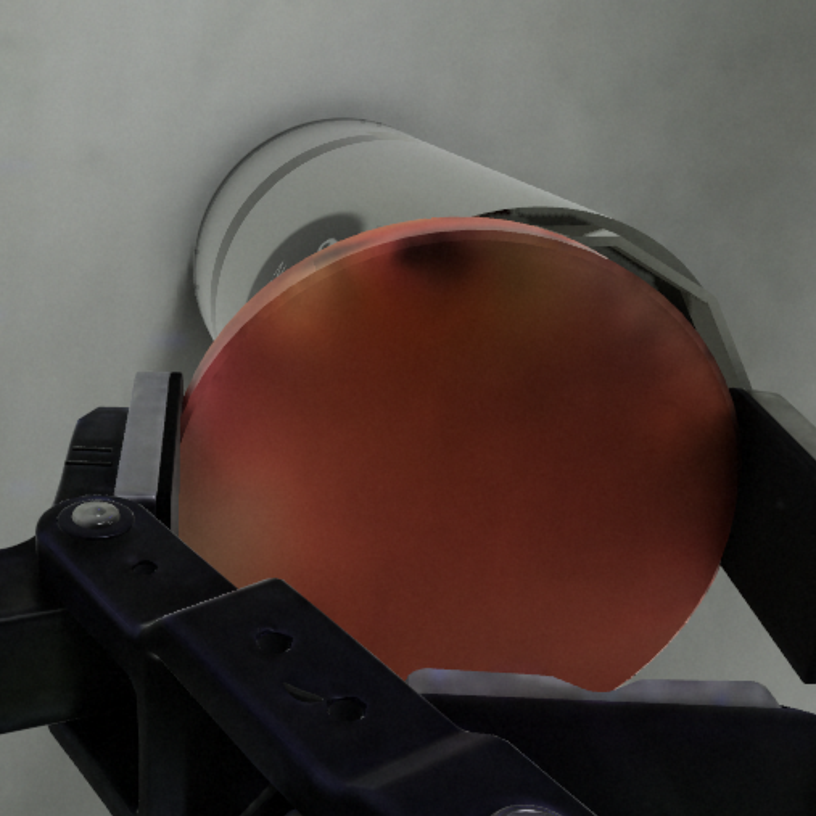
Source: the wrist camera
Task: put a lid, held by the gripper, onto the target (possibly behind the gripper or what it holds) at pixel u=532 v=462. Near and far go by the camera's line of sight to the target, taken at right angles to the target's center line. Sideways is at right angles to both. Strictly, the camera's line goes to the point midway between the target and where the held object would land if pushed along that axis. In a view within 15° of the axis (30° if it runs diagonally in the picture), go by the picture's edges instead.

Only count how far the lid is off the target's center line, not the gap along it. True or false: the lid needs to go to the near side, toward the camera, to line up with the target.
False
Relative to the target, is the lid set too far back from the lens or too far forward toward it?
Too far forward toward the lens, 11.7 mm.
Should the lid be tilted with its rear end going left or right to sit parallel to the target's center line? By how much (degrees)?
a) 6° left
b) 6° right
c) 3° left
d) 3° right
b
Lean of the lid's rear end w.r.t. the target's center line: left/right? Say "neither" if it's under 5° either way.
Left
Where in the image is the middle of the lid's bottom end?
(436, 483)
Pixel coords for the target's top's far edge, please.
(654, 604)
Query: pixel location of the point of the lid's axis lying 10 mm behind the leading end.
(450, 516)
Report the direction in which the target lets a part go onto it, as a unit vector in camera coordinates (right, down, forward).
[-0.12, -0.35, 0.93]
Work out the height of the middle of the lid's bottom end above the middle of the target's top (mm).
6.9 mm
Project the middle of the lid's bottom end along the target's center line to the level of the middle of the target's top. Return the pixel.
(422, 464)
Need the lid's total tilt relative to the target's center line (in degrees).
7°
